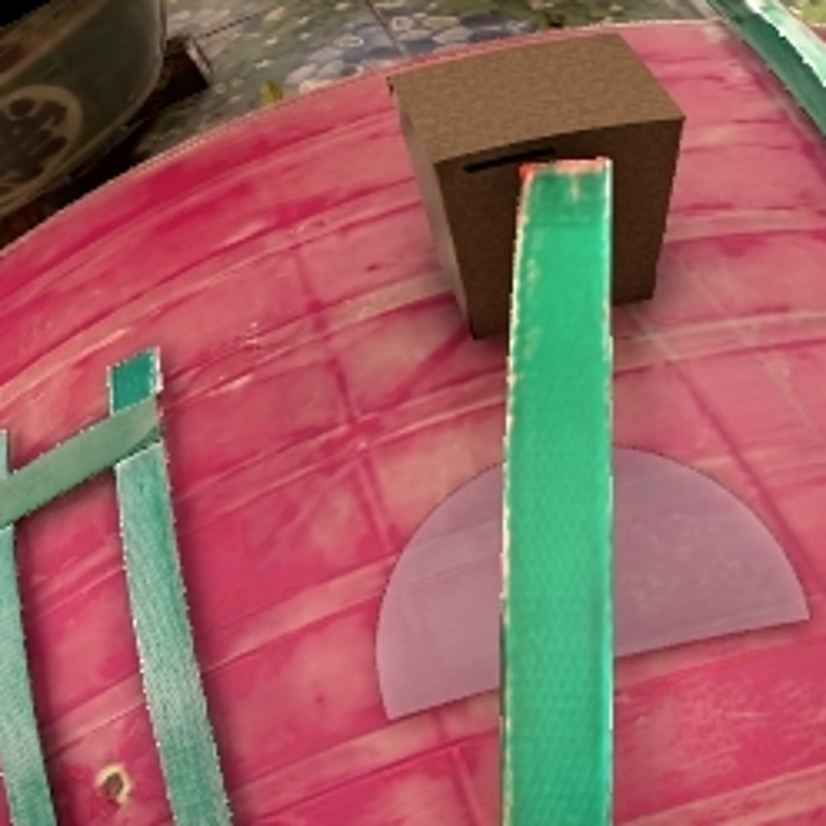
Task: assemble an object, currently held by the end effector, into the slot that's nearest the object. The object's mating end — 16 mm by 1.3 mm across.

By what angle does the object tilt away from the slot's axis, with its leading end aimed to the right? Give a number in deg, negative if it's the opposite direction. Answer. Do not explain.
17
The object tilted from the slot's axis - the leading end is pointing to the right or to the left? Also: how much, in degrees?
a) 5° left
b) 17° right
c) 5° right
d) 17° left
b
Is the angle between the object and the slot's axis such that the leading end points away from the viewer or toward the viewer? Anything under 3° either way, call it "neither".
Away
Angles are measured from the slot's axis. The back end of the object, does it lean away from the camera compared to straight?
No
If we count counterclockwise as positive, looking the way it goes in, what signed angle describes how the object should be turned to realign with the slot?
-6°
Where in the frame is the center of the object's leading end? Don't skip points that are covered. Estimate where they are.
(565, 162)
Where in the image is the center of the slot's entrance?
(510, 159)
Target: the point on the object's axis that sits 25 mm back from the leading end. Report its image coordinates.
(567, 250)
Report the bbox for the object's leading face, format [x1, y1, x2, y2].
[522, 158, 608, 168]
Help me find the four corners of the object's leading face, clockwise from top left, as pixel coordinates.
(522, 164), (608, 158), (608, 161), (523, 168)
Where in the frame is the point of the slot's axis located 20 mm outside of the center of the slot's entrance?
(546, 223)
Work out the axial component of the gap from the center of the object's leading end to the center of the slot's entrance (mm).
4.9
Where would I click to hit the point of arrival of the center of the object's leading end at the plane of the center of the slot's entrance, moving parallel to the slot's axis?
(556, 148)
